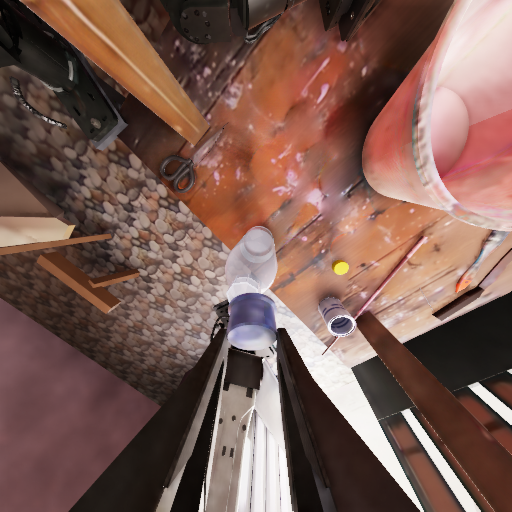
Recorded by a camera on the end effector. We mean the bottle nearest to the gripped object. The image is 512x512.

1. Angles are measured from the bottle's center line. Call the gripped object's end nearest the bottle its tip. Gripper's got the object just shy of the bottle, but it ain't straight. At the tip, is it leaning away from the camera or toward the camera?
Toward
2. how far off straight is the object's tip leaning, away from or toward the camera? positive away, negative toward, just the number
-15°
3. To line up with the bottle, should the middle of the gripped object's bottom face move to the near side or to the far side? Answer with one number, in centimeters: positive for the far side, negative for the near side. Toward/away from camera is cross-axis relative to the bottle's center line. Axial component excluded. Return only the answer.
0.31
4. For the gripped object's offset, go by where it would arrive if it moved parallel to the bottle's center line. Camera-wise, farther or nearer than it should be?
Nearer
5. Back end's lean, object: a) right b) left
a
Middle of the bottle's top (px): (243, 296)
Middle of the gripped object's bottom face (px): (252, 309)
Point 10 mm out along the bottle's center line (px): (241, 304)
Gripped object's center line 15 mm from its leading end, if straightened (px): (250, 325)
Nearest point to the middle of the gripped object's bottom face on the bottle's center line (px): (239, 310)
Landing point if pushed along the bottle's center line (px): (254, 295)
